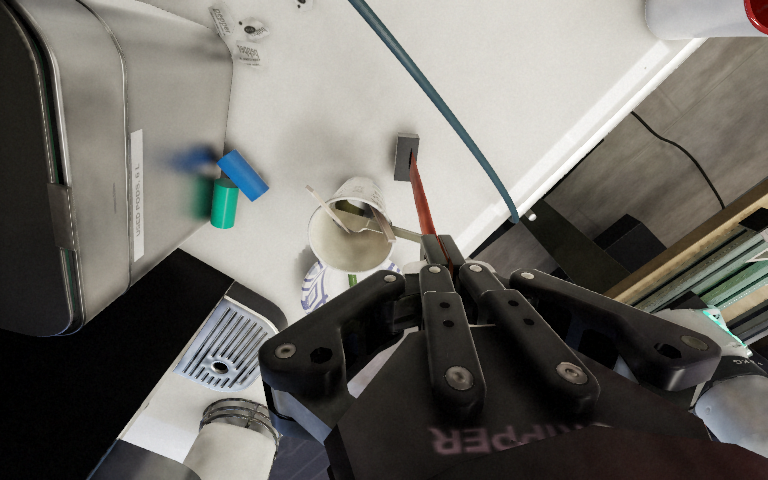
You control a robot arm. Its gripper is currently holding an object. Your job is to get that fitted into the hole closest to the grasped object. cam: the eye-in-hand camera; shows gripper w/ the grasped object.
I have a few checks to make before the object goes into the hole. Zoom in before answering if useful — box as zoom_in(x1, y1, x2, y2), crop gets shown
zoom_in(360, 120, 460, 220)
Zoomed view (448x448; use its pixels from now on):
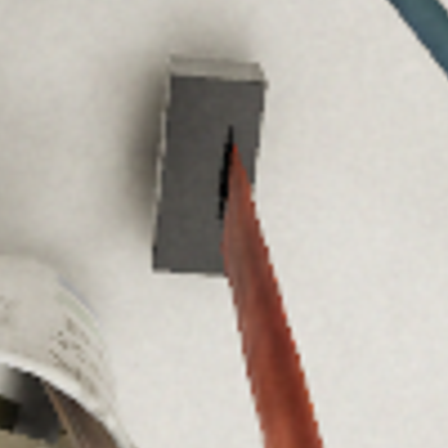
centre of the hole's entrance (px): (226, 177)
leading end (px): (228, 196)
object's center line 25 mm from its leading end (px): (235, 223)
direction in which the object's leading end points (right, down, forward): [0.01, -0.46, 0.89]

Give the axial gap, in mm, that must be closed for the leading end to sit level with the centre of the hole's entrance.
Hard to tell from nearly end-on: about 17 to 56 mm. A side view would help.
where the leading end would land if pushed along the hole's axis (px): (223, 172)

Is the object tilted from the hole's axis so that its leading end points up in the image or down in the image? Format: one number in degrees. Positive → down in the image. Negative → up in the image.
0

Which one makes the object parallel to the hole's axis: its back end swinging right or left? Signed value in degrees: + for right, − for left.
-1
